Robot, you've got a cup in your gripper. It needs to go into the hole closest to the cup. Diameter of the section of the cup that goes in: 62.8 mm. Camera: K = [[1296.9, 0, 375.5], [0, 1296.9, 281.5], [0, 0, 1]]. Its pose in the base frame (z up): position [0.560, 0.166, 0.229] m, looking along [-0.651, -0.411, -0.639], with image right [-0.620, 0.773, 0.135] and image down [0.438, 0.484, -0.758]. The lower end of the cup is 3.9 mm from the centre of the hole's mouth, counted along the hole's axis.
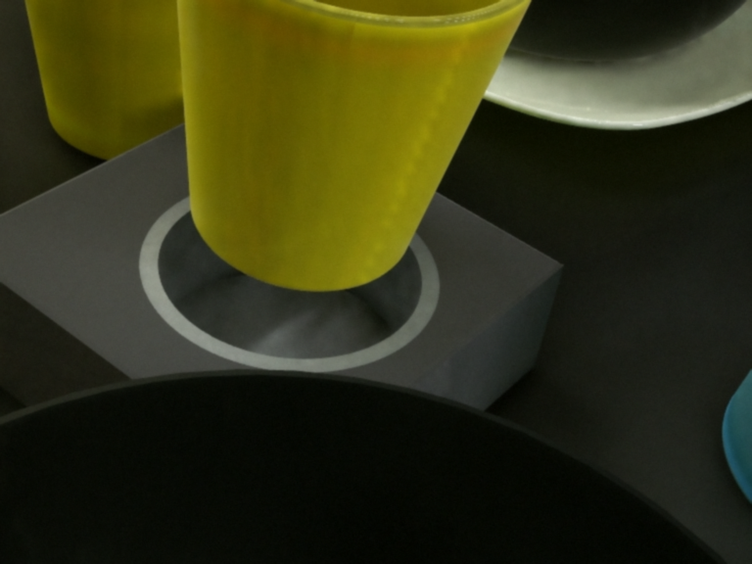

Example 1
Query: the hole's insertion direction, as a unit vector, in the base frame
[0.00, 0.00, -1.00]
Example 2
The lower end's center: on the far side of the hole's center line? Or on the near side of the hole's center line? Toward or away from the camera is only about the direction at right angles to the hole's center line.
far side
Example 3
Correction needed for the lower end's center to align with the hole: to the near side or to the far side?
near side
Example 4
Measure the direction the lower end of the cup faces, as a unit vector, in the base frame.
[-0.01, -0.08, -1.00]
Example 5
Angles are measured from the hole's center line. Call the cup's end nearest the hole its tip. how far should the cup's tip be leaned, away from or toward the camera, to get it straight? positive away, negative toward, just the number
-3°
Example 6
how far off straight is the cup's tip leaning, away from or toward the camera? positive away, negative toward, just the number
+3°
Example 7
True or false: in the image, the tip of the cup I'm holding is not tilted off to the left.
False
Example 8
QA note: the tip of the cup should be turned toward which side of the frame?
Right
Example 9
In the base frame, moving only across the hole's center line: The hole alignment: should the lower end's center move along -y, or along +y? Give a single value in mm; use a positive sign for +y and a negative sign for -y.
+8.4
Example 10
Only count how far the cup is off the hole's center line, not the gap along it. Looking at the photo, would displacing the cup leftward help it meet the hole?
Yes
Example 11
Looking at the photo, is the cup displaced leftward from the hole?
No
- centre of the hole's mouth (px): (291, 267)
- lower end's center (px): (301, 217)
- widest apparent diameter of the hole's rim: 265 px
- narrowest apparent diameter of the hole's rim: 168 px
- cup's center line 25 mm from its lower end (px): (317, 137)
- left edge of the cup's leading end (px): (191, 198)
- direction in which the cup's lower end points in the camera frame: [-0.19, 0.72, 0.67]
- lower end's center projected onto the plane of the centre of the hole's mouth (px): (299, 229)
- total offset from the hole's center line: 15.0 mm
